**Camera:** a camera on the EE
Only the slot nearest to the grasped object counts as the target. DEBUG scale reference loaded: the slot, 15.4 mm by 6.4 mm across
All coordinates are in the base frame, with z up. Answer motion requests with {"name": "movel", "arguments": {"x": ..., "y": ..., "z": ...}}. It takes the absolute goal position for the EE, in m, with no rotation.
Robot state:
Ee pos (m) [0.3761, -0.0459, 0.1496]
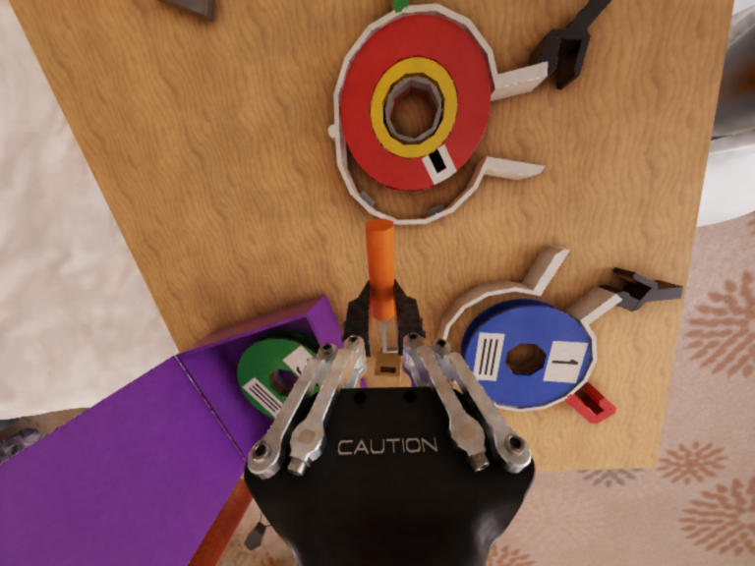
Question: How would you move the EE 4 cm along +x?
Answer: {"name": "movel", "arguments": {"x": 0.4161, "y": -0.0459, "z": 0.1496}}
